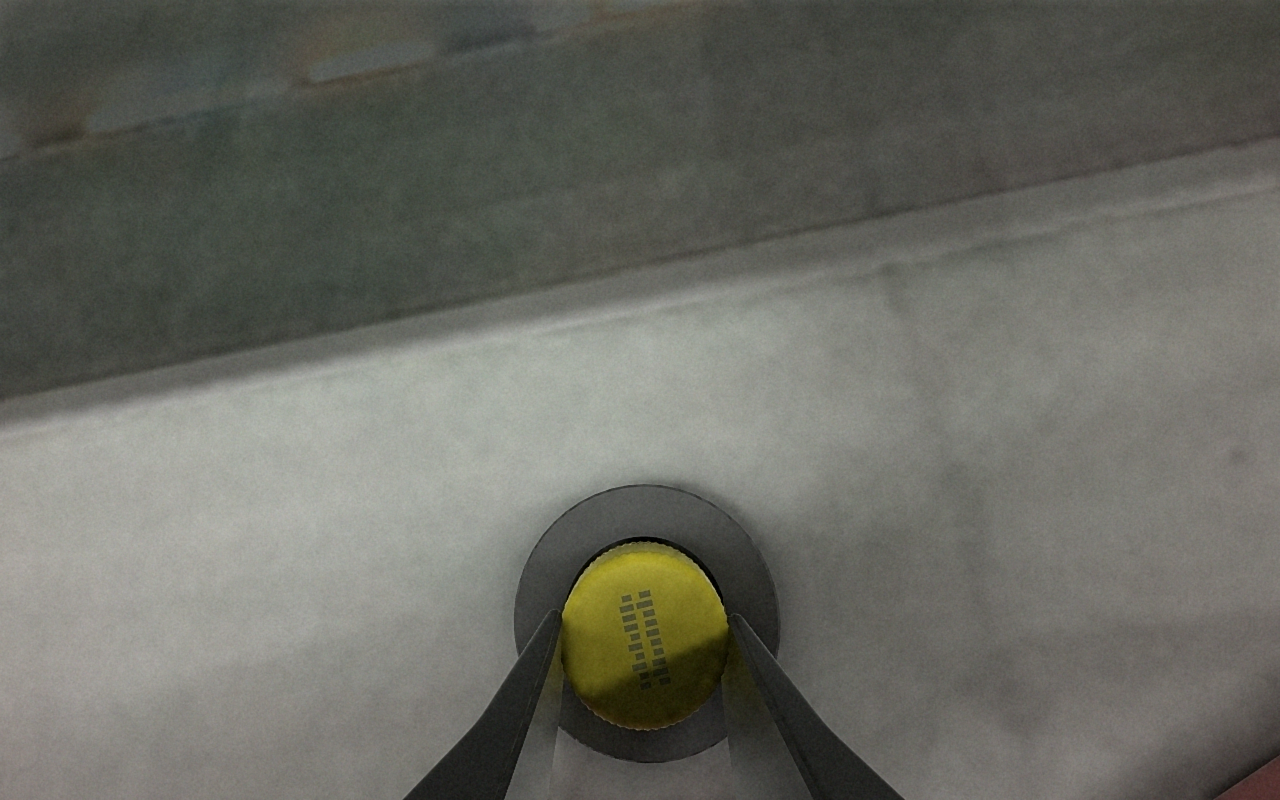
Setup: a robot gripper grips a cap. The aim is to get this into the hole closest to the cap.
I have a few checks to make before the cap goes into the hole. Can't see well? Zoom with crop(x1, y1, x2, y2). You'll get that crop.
crop(490, 500, 780, 790)
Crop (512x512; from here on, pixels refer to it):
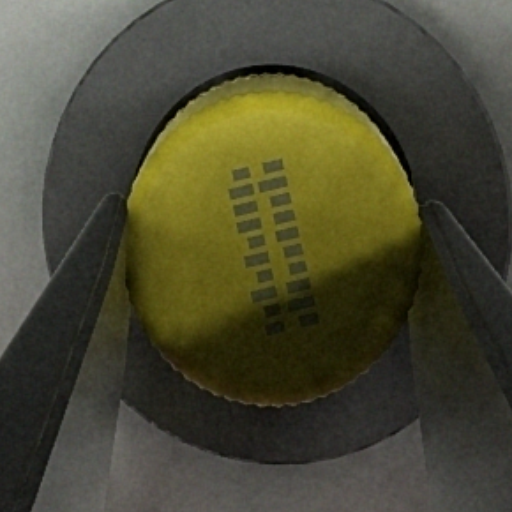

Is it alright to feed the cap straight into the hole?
Not yet. Swing the cap's tail end 5 degrees left, pivoting on its leading end. Then guide it straight in.

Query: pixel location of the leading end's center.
(270, 208)

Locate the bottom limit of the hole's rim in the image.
(272, 364)

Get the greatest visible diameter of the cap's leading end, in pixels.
277

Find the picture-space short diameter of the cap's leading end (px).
265

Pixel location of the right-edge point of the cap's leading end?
(404, 208)

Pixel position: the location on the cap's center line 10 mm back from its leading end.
(271, 227)

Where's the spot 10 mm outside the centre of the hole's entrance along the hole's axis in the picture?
(265, 229)

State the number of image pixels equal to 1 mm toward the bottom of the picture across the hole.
8.7

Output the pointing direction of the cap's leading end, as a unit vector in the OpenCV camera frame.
[0.00, 0.14, 0.99]

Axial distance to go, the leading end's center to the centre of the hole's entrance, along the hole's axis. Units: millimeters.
Can't tell exactly when looking along the axis: about 0 to 6 mm. A side view would help.

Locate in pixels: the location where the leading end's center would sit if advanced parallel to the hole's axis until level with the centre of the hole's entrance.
(271, 206)

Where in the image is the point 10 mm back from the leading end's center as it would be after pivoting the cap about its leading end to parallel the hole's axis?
(263, 227)
